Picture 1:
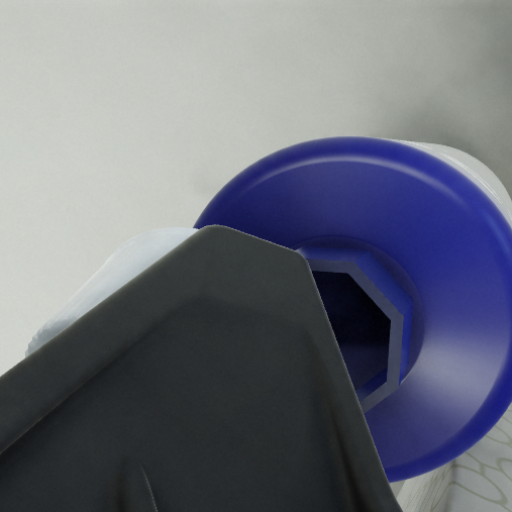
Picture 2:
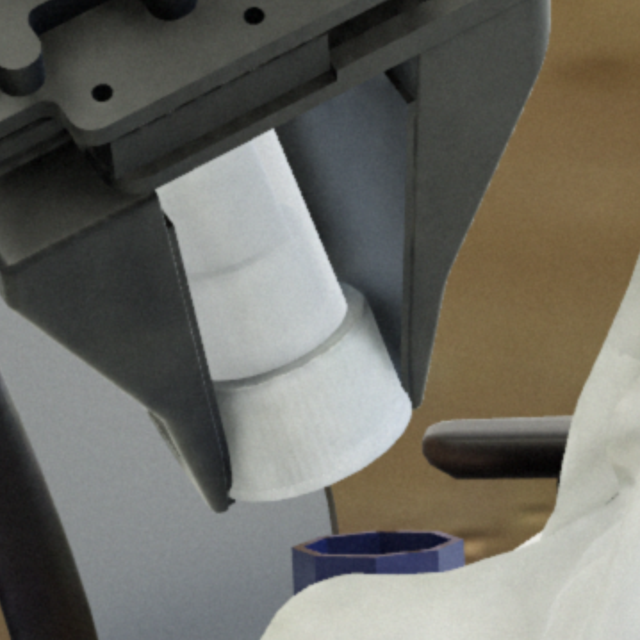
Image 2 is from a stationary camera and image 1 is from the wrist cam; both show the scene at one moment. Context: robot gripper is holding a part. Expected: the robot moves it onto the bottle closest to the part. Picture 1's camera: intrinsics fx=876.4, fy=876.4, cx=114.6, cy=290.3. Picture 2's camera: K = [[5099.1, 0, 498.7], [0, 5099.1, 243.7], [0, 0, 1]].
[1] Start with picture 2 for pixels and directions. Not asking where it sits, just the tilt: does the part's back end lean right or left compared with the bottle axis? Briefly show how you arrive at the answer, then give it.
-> Leading end at x=312, y=442
30 mm back along its center line: x=230, y=247
If it were straight, that would be at x=300, y=213
The difference has a component of 70.8 px left
At about 7.77 px/mm, that's 70.8 / 7.77 = 9.1 mm
Its back end leans asin(9.1 / 30) = 18° that way, so its leading end points right
Final answer: Left
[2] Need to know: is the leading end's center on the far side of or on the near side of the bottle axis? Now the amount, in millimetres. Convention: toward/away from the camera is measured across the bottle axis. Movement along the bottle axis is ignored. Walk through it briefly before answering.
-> Picture 2: leading end at x=312, y=442, bottle at x=377, y=543
Picture 1: leading end at x=205, y=335, bottle at x=312, y=343
Let g be the gap along the axis, d the offset away from picture 2's camera, and s the offset to the right in picture 2
s ≈ -7.8 mm
In picture 2 it looks 13.5 mm out along the axis: 0.99 g + 0.15 d = 13.5
In picture 1 it looks -9.1 mm across the axis (right is positive): -0.89 d + 0.45 s = -9.1
Solving: g = 12.7 mm, d = 6.3 mm
Final answer: 6.3 mm to the far side
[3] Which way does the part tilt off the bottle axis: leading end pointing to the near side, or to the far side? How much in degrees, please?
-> 19 degrees to the far side
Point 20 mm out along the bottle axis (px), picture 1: x=274, y=382
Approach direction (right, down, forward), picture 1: [0.40, -0.14, 0.91]
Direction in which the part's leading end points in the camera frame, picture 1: [0.50, -0.52, 0.69]
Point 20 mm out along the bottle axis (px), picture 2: x=369, y=390
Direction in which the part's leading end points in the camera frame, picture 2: [0.33, 0.85, 0.41]
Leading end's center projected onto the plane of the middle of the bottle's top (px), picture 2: x=317, y=538
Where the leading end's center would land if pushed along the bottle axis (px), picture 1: x=236, y=316
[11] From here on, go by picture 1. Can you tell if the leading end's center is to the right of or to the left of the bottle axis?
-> Left
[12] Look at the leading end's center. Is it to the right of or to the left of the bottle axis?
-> Left
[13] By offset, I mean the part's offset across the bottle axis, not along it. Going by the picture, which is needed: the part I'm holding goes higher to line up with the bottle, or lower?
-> lower
